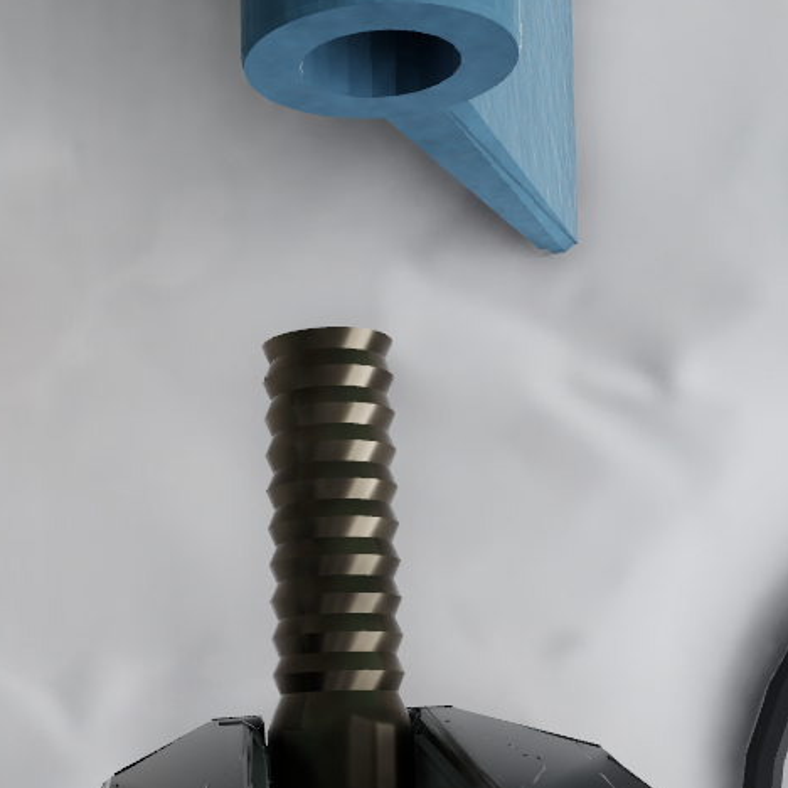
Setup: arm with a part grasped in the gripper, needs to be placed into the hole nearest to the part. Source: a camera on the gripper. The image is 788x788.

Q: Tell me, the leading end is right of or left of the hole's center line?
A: left

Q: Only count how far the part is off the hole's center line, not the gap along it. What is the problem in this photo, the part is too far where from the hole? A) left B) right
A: A

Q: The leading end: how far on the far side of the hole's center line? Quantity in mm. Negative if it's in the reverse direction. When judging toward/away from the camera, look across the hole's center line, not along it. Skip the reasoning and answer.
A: 2.6

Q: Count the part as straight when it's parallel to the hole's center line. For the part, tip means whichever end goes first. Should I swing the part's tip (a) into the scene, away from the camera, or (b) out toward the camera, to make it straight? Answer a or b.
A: b

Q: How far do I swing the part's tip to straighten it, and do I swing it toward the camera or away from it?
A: 2°, toward the camera

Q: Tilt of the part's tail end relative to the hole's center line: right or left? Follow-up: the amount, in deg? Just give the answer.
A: right, 1°

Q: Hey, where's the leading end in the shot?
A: (326, 345)

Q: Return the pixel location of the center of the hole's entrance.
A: (380, 65)

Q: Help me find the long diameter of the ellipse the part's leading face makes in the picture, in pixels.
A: 131 px

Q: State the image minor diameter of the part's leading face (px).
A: 36 px

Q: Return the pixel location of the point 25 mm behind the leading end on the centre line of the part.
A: (340, 736)

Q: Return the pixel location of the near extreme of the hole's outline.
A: (381, 29)

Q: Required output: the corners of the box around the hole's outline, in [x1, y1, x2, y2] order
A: [300, 29, 460, 97]

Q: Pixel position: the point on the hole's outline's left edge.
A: (299, 69)

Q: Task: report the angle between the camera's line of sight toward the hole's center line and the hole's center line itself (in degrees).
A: 67°

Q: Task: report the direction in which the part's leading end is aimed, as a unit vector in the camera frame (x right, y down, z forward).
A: [-0.03, -1.00, 0.08]

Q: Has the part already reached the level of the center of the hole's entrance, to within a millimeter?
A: no

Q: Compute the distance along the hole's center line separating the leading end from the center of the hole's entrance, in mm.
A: 17.0 mm

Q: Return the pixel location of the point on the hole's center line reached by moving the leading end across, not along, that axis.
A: (385, 333)

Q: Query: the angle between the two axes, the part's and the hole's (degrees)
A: 2°
